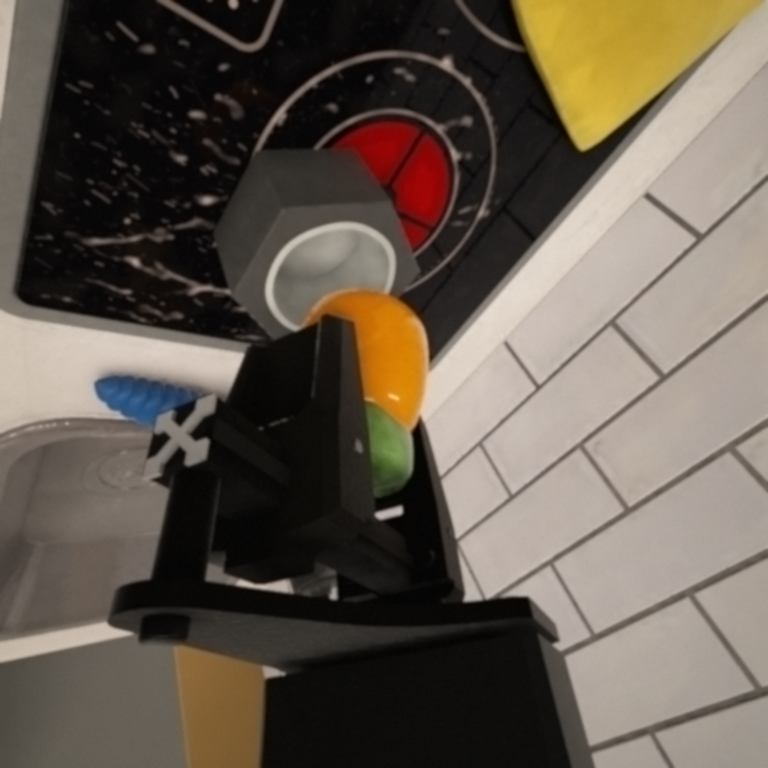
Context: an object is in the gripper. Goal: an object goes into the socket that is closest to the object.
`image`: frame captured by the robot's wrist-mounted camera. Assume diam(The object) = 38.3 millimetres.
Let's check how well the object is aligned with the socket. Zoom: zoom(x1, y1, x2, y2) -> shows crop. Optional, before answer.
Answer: zoom(210, 170, 480, 440)
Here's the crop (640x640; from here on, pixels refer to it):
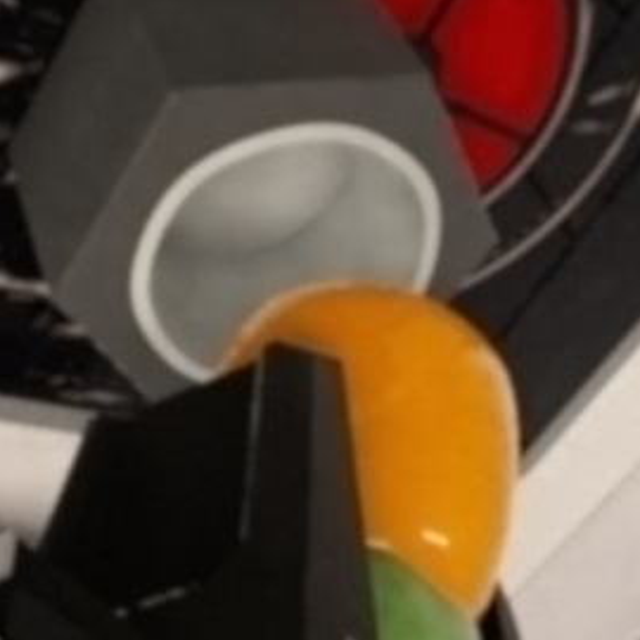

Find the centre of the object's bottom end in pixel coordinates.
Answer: (370, 359)

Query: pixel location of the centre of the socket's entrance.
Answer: (291, 269)

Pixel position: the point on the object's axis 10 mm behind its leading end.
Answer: (359, 425)

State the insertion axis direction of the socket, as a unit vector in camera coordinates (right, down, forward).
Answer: [-0.37, -0.74, 0.56]

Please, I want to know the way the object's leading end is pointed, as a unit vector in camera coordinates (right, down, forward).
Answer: [0.11, -0.85, 0.52]

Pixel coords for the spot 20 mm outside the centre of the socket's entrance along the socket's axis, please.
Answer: (341, 370)

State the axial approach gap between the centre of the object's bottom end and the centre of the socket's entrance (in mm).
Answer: 22.3

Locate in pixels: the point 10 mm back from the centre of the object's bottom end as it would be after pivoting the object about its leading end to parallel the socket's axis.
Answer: (400, 416)

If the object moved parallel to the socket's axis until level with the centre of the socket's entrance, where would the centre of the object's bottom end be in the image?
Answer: (312, 246)

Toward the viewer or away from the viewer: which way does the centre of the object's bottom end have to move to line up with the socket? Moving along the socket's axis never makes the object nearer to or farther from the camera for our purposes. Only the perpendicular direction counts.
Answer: away

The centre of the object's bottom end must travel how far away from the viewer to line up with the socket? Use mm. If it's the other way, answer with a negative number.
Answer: +2.1

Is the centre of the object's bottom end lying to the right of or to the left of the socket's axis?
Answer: right

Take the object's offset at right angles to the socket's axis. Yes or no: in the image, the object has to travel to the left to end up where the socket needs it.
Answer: Yes

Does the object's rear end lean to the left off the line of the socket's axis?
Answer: yes

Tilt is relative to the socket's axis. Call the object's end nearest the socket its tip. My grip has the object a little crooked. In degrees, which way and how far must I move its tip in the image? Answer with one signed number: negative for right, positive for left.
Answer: 28°
